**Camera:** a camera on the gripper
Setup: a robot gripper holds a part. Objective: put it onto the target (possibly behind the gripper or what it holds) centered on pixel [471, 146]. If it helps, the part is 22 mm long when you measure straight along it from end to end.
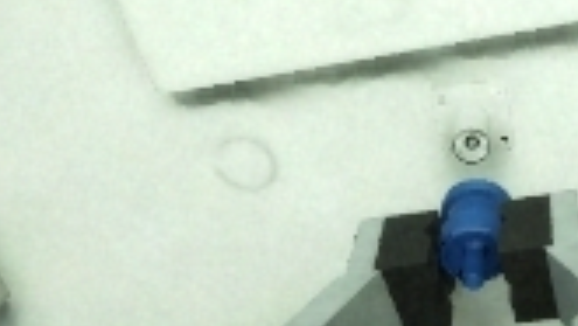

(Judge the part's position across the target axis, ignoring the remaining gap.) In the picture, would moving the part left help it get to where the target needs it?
Yes
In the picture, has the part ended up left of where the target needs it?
No
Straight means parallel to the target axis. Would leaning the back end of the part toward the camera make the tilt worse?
No
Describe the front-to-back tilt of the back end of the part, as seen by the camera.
Leaning away from the camera
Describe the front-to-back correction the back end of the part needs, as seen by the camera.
Leaning toward the camera
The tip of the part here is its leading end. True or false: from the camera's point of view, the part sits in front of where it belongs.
False
